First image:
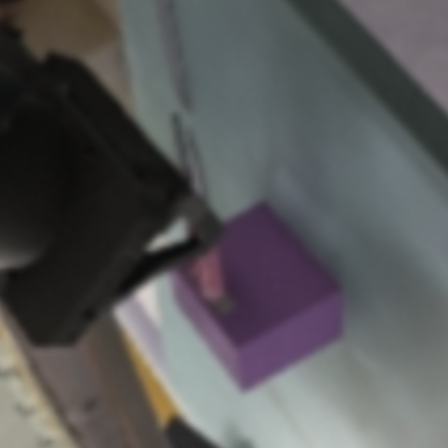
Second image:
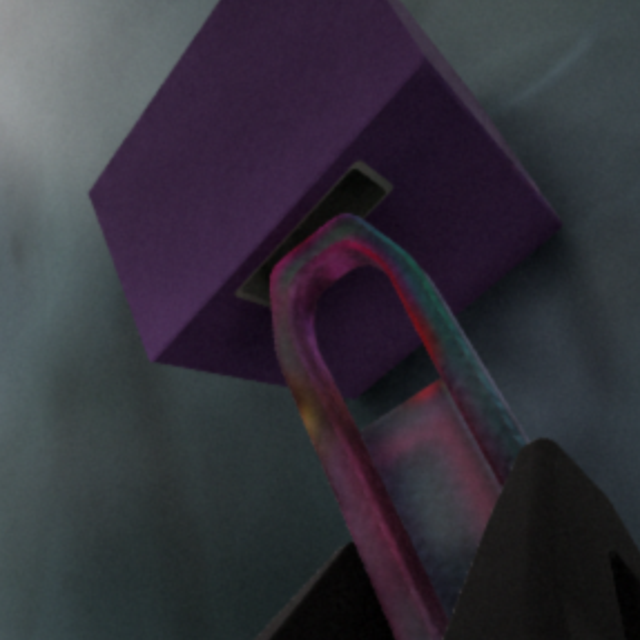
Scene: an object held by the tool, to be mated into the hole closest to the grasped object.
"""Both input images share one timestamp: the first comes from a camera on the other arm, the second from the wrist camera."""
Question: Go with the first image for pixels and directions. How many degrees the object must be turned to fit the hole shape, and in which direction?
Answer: 11° counterclockwise
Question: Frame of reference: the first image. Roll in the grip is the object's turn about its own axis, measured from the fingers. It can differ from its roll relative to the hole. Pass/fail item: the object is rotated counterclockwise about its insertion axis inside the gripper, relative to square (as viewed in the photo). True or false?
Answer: False
